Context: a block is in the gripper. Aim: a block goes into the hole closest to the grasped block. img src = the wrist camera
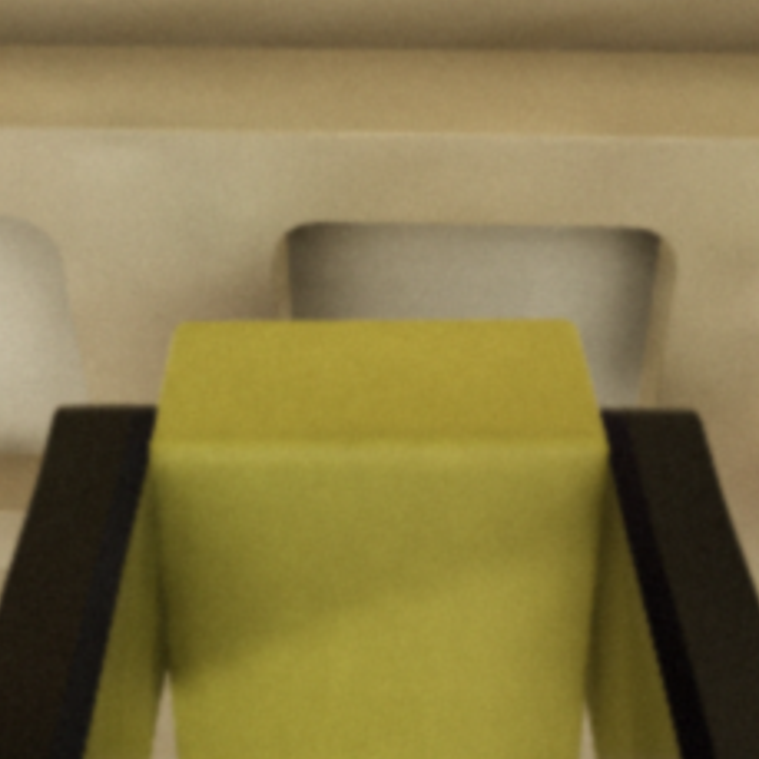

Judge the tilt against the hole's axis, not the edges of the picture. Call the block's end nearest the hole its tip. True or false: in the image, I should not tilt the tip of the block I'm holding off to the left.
True
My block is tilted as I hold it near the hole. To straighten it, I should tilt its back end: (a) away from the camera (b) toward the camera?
a
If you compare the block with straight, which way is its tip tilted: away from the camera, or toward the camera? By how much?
Away from the camera, 10.3 degrees
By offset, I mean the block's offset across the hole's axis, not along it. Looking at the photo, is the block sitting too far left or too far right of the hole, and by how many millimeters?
Too far left, 7.5 mm
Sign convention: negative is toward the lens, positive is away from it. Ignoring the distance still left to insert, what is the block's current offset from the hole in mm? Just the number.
-2.4
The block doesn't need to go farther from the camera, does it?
Yes, it does.
